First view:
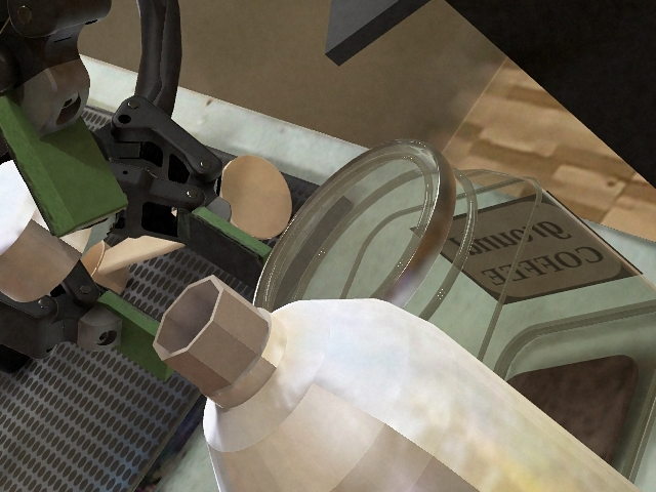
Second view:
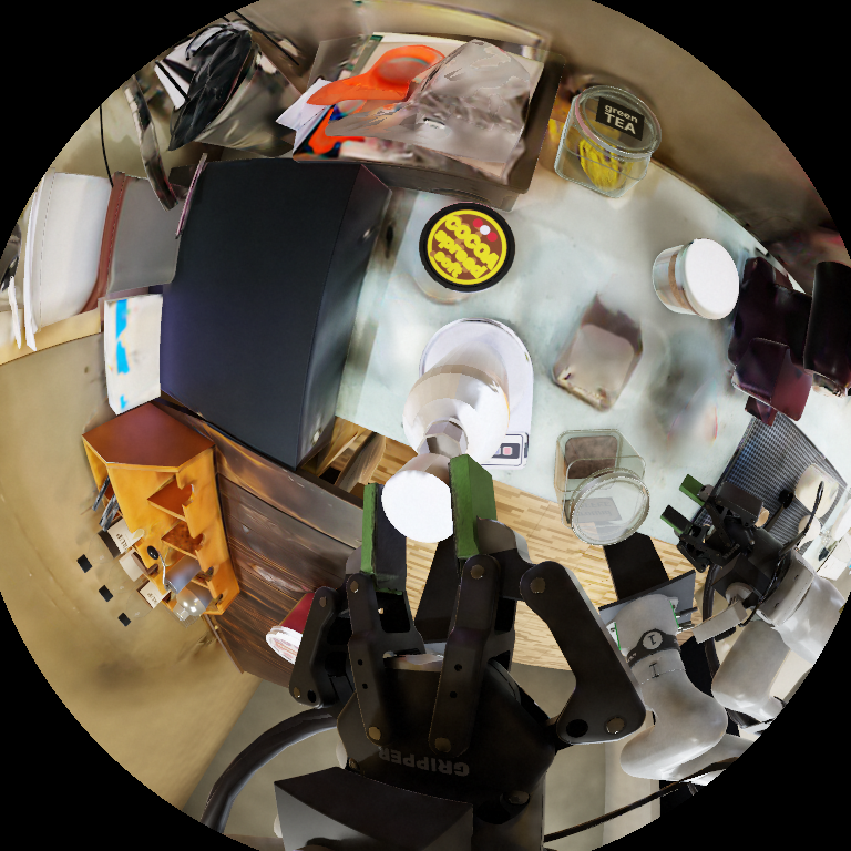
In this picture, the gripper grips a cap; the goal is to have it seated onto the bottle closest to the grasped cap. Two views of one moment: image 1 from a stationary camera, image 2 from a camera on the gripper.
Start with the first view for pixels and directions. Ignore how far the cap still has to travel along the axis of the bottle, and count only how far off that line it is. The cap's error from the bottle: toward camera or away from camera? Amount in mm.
Away from camera, 3.4 mm.

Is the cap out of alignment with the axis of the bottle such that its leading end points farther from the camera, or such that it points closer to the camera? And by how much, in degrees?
Farther, 9 deg

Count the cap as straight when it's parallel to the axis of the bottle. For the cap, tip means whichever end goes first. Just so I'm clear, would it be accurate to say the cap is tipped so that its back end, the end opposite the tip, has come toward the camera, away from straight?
Yes
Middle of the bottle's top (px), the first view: (187, 317)
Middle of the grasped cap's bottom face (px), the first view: (48, 247)
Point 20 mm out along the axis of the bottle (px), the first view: (132, 276)
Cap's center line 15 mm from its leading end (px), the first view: (6, 219)
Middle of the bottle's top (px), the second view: (439, 454)
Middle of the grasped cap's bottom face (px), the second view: (434, 488)
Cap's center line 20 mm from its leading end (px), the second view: (417, 510)
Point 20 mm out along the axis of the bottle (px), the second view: (432, 471)
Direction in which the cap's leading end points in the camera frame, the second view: [0.36, -0.27, 0.89]
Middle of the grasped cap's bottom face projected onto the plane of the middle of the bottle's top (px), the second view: (449, 446)
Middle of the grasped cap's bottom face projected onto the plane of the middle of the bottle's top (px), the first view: (167, 334)
